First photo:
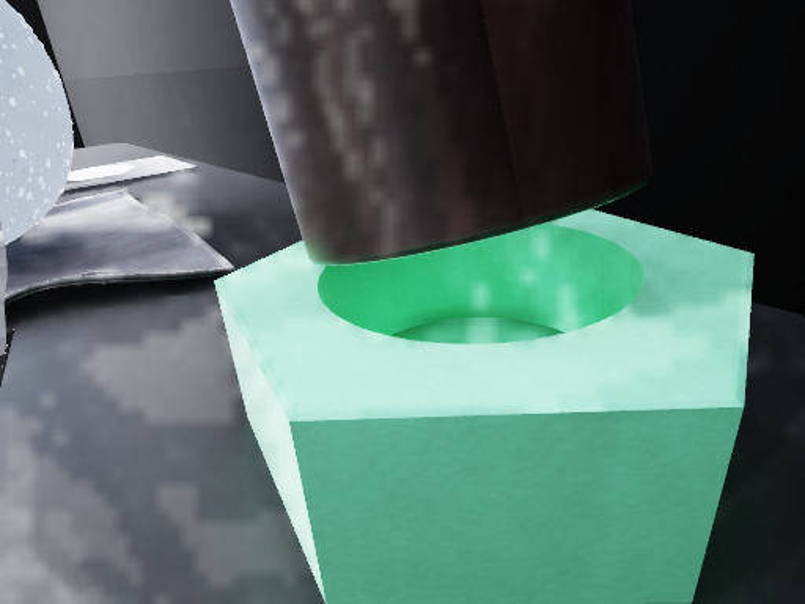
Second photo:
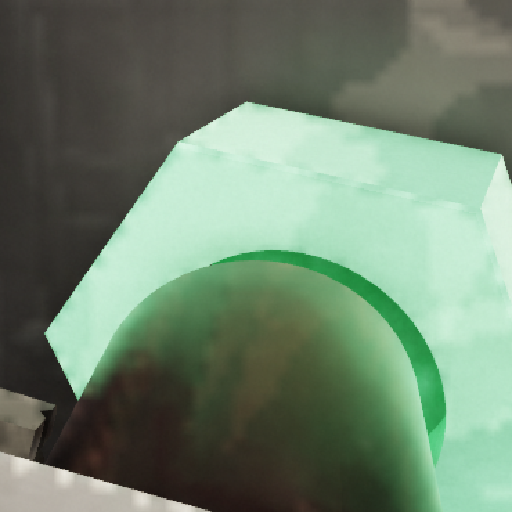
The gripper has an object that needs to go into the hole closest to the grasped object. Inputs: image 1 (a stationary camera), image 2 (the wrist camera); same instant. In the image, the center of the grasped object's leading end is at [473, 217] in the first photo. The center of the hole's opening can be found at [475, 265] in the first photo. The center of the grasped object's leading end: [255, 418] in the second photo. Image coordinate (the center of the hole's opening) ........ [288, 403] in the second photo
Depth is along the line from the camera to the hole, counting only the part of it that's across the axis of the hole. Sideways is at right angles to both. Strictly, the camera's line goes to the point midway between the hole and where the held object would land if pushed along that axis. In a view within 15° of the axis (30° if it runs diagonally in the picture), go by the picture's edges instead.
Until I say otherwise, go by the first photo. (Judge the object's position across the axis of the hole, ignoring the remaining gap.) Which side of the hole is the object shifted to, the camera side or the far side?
The camera side, 5.3 mm.
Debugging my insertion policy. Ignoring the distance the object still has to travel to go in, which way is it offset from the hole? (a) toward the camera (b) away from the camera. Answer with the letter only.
a
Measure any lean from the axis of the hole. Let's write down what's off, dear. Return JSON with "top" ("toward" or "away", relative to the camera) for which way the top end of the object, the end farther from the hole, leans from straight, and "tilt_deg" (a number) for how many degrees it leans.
{"top": "away", "tilt_deg": 10}
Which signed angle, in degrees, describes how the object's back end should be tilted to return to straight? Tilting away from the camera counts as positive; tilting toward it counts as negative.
-10°
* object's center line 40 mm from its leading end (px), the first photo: [436, 49]
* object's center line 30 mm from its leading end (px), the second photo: [246, 485]
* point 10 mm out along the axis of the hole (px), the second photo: [276, 422]
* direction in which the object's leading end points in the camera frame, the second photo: [0.05, -0.41, 0.91]
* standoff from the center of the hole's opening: 1.53 cm
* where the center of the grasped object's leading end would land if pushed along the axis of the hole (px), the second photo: [275, 389]
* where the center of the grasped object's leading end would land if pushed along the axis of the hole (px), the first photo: [473, 273]
